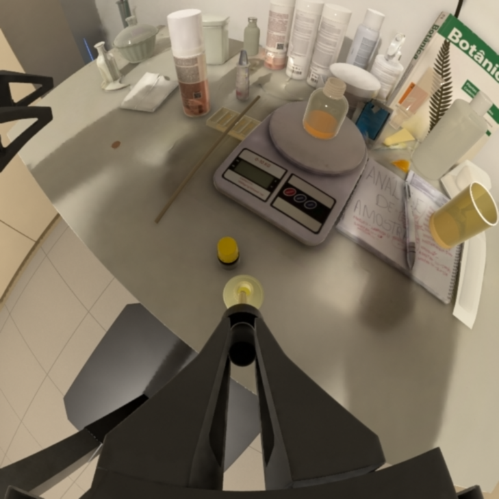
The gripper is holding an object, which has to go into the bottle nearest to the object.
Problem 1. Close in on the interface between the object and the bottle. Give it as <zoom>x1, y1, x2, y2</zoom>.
<zoom>210, 240, 310, 340</zoom>
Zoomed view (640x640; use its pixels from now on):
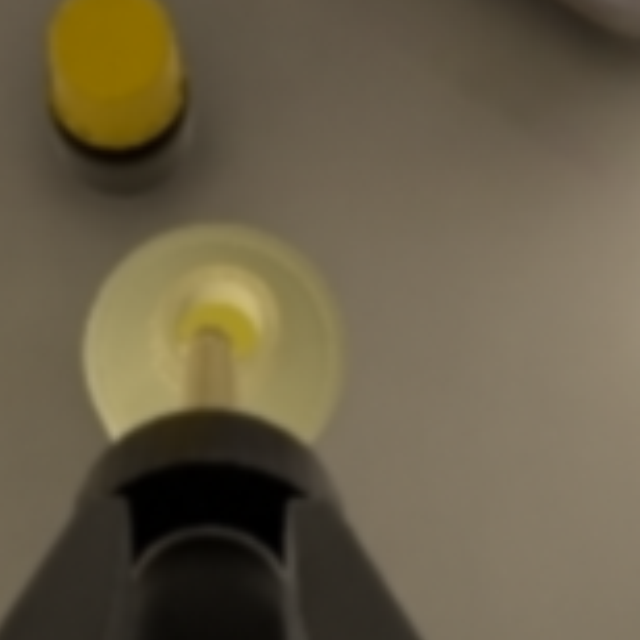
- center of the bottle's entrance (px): [220, 321]
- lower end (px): [209, 341]
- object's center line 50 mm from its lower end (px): [208, 487]
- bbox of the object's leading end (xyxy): [186, 319, 232, 363]
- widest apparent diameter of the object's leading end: 46 px
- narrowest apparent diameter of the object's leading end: 43 px
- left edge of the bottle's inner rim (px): [178, 321]
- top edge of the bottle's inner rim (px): [220, 280]
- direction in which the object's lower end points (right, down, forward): [-0.03, -0.10, 1.00]
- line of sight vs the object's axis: 16°
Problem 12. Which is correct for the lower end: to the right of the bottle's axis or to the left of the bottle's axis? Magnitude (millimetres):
left, 1.6 mm
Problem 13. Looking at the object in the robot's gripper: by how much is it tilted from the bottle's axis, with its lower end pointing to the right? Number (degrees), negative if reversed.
1
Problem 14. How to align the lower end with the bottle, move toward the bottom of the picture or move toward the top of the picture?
up
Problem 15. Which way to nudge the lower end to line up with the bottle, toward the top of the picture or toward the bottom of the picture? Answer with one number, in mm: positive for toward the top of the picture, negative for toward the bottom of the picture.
5.7
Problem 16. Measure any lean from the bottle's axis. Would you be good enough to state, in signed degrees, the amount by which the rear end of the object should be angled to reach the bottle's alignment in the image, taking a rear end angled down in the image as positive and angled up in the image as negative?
-24°
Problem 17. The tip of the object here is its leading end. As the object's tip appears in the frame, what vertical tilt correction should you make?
Tip tilted down
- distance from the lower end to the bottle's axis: 5.9 mm
